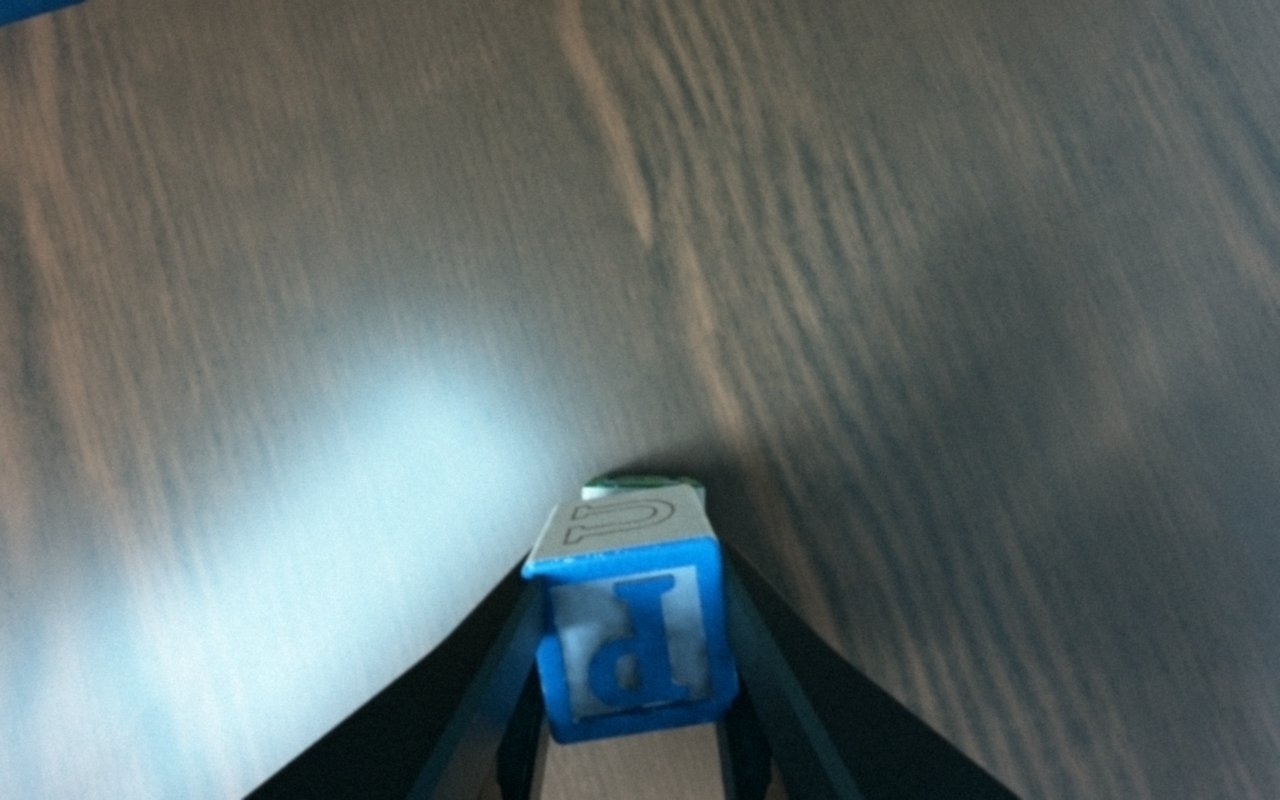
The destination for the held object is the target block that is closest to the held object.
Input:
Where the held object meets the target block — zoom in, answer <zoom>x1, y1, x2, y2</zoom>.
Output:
<zoom>540, 470, 810, 740</zoom>
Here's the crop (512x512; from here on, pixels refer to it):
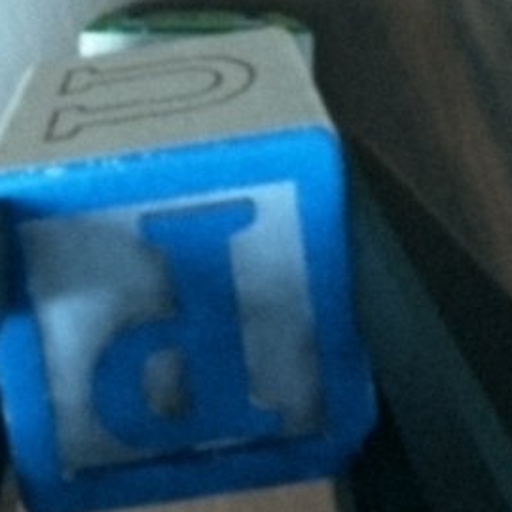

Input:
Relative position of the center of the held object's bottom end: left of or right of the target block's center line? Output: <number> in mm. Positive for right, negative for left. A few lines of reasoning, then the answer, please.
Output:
Leading end at (176, 169), target block at (196, 147)
Gap along the axis ≈ 11.5 mm
Pushed straight on, it lands at (176, 147)
Its miss has a component of 20.2 px left
Scale that way ≈ 7.78 px/mm
Offset = 20.2 / 7.78 = 2.6 mm
=> -2.6

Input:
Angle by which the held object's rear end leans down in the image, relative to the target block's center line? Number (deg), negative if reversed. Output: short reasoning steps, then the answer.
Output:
Leading end at (176, 169)
30 mm back along its center line: (177, 329)
If it were straight, that would be at (178, 259)
The difference has a component of 72.9 px down in the image
At about 12.8 px/mm, that's 72.9 / 12.8 = 5.7 mm
Its rear end leans asin(5.7 / 30) = 11° that way, so its leading end points up in the image
=> 11

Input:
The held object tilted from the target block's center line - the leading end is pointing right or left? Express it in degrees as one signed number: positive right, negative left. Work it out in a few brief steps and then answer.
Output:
Leading end at (176, 169)
30 mm back along its center line: (177, 329)
If it were straight, that would be at (178, 259)
The difference has a component of 1.2 px left
At about 12.28 px/mm, that's 1.2 / 12.28 = 0.1 mm
Its rear end leans asin(0.1 / 30) = 0° that way
=> 0

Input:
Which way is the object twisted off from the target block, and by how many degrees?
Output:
Counterclockwise, 9°

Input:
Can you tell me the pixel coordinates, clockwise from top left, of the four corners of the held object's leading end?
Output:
(24, 61), (289, 21), (324, 273), (67, 312)

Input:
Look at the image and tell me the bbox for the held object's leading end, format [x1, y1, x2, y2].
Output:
[24, 21, 324, 312]

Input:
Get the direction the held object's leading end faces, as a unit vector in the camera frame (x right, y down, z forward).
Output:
[-0.02, -0.09, 1.00]
